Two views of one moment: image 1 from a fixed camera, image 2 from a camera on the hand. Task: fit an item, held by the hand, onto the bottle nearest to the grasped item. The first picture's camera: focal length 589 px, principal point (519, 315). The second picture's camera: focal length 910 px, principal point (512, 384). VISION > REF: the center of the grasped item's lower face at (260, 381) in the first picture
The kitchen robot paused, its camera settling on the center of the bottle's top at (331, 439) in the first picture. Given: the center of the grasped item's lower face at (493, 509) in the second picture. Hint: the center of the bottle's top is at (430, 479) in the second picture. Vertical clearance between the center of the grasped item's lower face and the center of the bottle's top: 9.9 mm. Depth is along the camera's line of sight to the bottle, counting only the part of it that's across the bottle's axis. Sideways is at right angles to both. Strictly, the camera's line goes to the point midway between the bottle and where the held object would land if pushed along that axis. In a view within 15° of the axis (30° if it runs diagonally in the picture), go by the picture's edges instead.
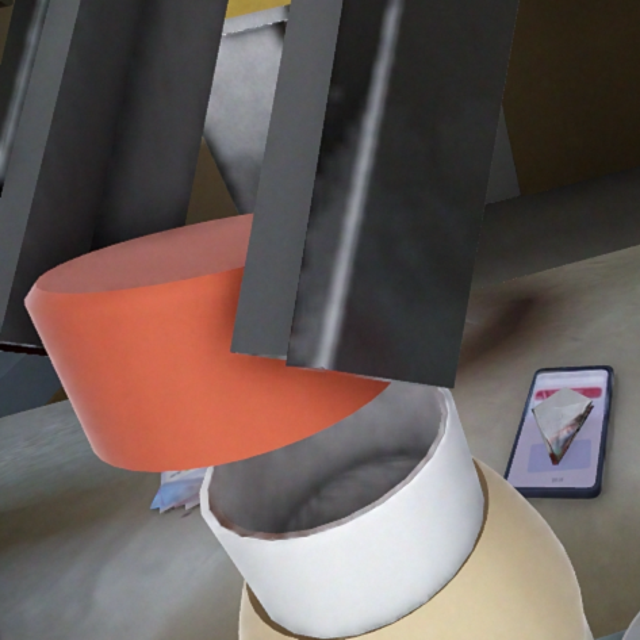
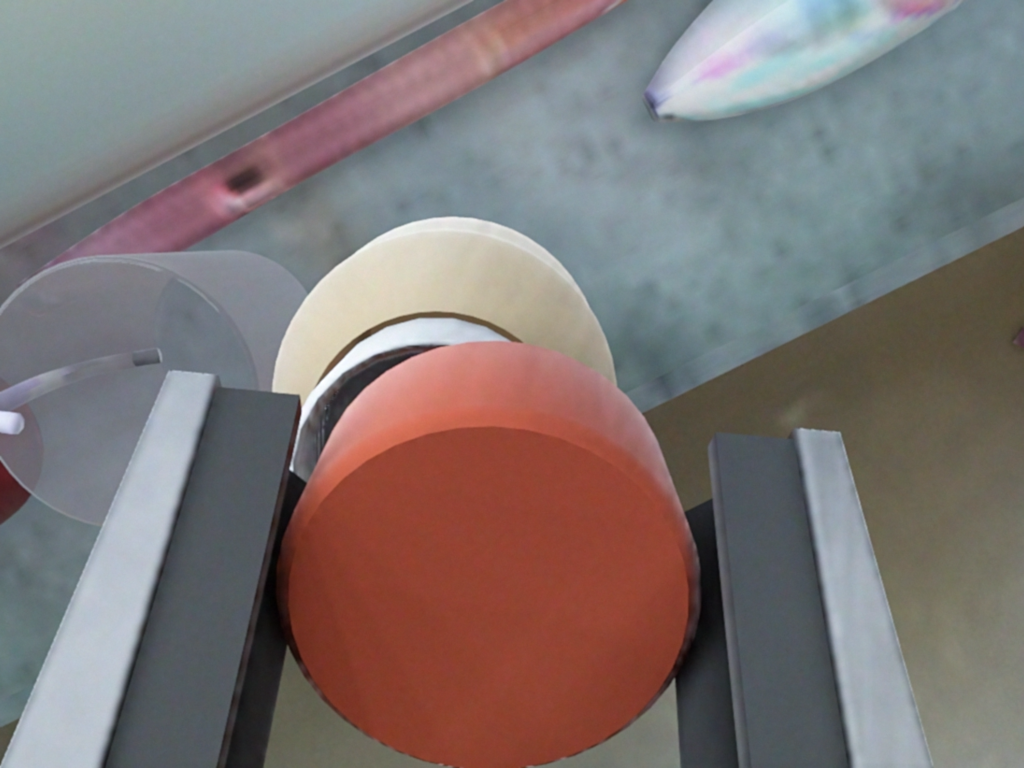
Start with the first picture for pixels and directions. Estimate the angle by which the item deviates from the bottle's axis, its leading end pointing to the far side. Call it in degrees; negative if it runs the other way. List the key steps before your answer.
If it were straight, the item would be seen about 63° from end-on
It's seen about 68° from end-on
Its back end leans 68 - 63 = 5° to the far side, so its leading end points to the near side
So: -5

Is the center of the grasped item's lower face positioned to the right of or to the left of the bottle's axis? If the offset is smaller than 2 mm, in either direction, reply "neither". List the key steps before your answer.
Leading end at (260, 381), bottle at (331, 439)
Gap along the axis ≈ 9.9 mm
Pushed straight on, it lands at (289, 435)
Its miss has a component of 36.2 px left
Scale that way ≈ 7.52 px/mm
Offset = 36.2 / 7.52 = 4.8 mm
So: left

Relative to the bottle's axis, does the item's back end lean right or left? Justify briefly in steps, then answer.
Leading end at (260, 381)
20 mm back along its center line: (215, 240)
If it were straight, that would be at (193, 250)
The difference has a component of 23.9 px right
At about 8.86 px/mm, that's 23.9 / 8.86 = 2.7 mm
Its back end leans asin(2.7 / 20) = 8° that way, so its leading end points left
So: right

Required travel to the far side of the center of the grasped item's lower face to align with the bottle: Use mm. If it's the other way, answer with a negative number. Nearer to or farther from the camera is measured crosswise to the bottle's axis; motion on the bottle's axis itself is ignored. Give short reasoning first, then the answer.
The first picture: leading end at (260, 381), bottle at (331, 439)
The second picture: leading end at (493, 509), bottle at (430, 479)
Let g be the gap along the axis, d the offset away from the first picture's camera, and s the offset to the right in the first picture
s ≈ -4.8 mm
In the first picture it looks 11.5 mm out along the axis: 0.83 g + 0.56 d + 0.02 s = 11.5
In the second picture it looks 7.6 mm across the axis (right is positive): 0.86 d - 0.52 s = 7.6
Solving: g = 10.0 mm, d = 5.9 mm
So: -5.9
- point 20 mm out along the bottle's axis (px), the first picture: (274, 319)
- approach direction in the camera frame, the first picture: [0.20, 0.85, 0.49]
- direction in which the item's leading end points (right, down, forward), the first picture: [0.13, 0.92, 0.37]
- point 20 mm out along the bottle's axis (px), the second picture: (419, 538)
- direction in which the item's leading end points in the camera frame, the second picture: [0.00, -0.34, 0.94]
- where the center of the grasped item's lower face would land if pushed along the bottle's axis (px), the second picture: (492, 482)
